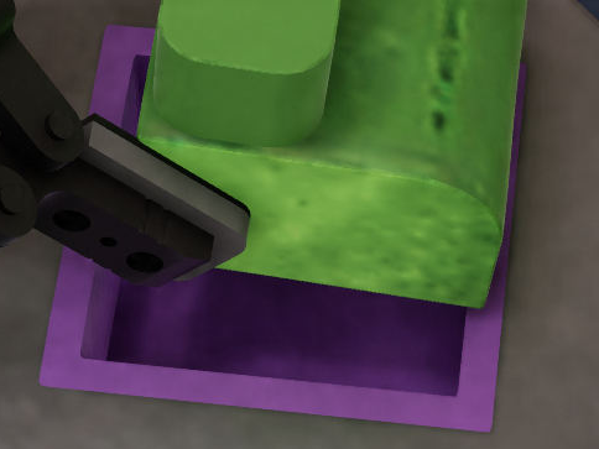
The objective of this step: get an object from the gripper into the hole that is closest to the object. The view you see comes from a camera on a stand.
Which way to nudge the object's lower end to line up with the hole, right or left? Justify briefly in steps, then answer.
Bottom at (326, 138), hole at (289, 219)
Gap along the axis ≈ 5.0 mm
Pushed straight in, it lands at (326, 153)
Its miss has a component of 36.6 px right
Scale that way ≈ 5.47 px/mm
Offset = 36.6 / 5.47 = 6.7 mm
Final answer: Left

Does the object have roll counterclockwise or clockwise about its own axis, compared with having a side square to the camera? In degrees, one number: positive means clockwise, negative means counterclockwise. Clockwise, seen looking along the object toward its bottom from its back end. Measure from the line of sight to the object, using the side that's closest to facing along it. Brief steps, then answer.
Across its bottom, its midline runs from (154, 112) to (500, 163)
Square to the camera, that would run from (155, 110) to (499, 166)
So it's rolled about 1° counterclockwise
Final answer: -1

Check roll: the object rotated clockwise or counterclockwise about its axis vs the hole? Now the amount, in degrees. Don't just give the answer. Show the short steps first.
Across its bottom, its midline runs from (154, 112) to (500, 163)
Matched to the hole, that would run from (154, 113) to (500, 162)
So it's rolled about 0°
Final answer: 0 degrees

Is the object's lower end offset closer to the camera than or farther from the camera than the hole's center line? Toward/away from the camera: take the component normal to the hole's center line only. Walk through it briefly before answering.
Bottom at (326, 138), hole at (289, 219)
Gap along the axis ≈ 5.0 mm
Pushed straight in, it lands at (326, 153)
Its miss has a component of 65.8 px farther from the camera
Scale that way ≈ 4.54 px/mm
Offset = 65.8 / 4.54 = 14.5 mm
Final answer: Farther

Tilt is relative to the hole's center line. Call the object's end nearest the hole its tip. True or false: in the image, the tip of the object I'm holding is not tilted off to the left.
False
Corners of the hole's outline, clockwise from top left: (133, 54), (490, 87), (457, 397), (78, 358)
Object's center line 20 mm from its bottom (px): (337, 73)
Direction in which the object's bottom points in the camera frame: [-0.04, 0.51, 0.86]
